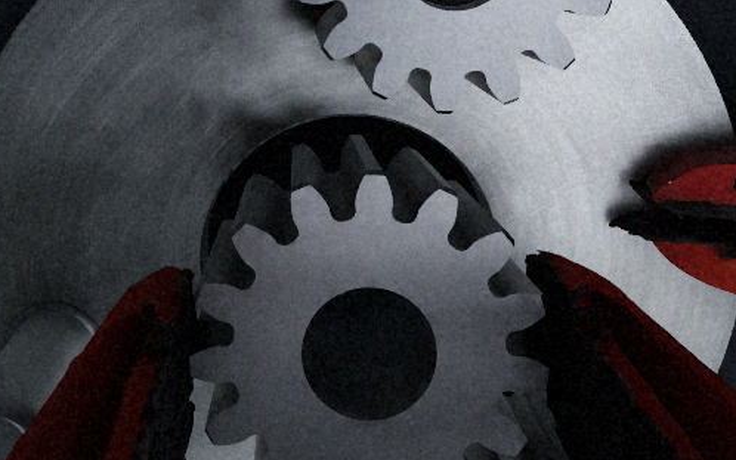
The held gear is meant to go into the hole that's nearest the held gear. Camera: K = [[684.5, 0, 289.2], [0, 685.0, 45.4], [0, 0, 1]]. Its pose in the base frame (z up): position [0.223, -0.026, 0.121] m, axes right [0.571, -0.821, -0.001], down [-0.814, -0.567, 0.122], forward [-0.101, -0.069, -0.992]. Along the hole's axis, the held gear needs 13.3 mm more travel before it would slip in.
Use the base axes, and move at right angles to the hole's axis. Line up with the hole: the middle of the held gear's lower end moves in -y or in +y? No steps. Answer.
-y
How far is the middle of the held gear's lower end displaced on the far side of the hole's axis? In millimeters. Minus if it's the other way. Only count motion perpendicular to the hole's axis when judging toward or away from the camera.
-4.1
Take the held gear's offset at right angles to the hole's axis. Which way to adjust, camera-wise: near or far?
Far.
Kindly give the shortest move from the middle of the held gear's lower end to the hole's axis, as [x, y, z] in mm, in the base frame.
[-2.8, -3.0, 0.0]
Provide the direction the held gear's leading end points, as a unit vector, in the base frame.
[-0.07, -0.06, -1.00]
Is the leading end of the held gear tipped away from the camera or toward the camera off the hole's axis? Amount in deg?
away, 5 degrees
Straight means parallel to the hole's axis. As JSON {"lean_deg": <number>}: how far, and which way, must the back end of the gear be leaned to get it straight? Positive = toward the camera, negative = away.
{"lean_deg": -5}
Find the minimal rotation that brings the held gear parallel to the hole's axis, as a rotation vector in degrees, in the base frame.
[3, -4, 0]
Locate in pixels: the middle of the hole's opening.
(349, 260)
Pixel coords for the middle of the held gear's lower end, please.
(351, 273)
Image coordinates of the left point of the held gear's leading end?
(214, 299)
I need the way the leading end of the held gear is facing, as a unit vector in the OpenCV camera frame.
[0.01, -0.03, 1.00]
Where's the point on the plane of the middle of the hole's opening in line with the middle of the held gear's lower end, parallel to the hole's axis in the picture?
(344, 237)
